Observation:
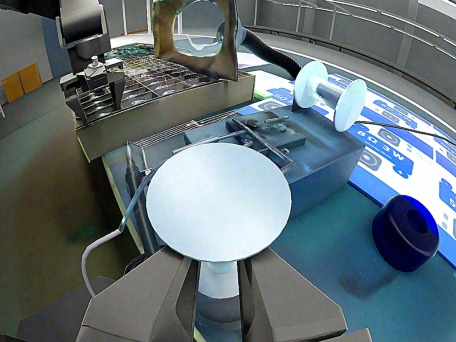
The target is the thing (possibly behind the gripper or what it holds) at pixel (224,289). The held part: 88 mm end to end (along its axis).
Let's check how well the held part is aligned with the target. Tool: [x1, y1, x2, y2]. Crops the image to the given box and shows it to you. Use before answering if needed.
[40, 92, 290, 342]
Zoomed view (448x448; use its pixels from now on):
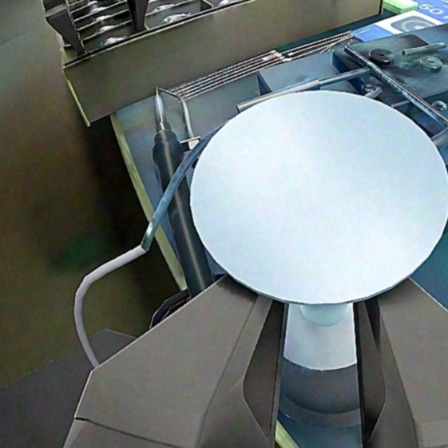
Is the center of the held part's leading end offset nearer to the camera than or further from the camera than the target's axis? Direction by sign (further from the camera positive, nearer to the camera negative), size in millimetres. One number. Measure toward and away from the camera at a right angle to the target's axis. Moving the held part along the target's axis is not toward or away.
+11.0
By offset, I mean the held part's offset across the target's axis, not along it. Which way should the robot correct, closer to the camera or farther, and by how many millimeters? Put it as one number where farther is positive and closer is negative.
-11.0 mm
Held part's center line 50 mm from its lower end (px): (324, 254)
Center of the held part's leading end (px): (324, 304)
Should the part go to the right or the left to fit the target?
It should go to the right.
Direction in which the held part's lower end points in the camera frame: [-0.02, 0.68, 0.73]
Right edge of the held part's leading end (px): (392, 305)
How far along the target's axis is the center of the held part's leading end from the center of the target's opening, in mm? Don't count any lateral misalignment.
Unclear when looking along the axis: probably 35 to 55 mm. A look from the side would help.
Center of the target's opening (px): (330, 352)
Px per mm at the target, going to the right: 2.0
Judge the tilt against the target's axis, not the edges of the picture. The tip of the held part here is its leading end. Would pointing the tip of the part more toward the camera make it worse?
No
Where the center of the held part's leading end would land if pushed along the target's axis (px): (324, 332)
